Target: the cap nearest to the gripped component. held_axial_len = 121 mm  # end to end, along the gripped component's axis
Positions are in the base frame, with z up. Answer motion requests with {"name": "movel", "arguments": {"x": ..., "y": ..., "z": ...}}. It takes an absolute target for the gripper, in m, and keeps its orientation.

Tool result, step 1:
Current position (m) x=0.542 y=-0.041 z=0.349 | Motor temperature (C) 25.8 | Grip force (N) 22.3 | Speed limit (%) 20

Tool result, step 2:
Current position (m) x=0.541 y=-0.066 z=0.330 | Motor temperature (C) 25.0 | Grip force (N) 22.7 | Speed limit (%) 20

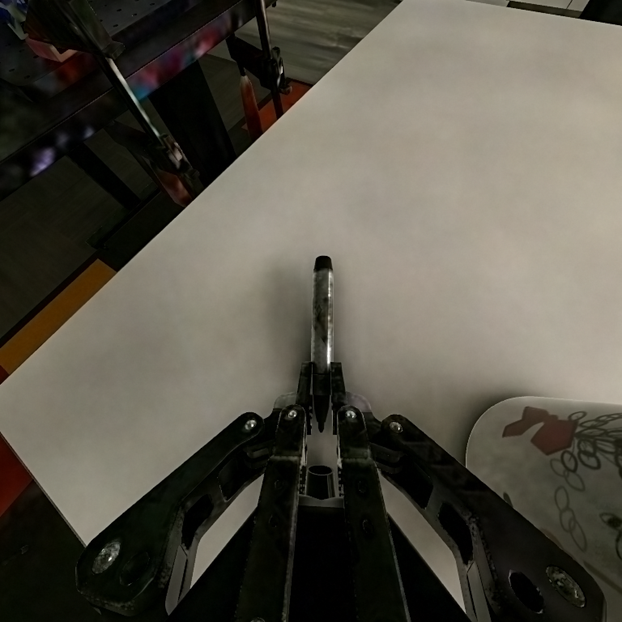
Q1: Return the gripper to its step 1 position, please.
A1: {"name": "movel", "arguments": {"x": 0.542, "y": -0.041, "z": 0.349}}
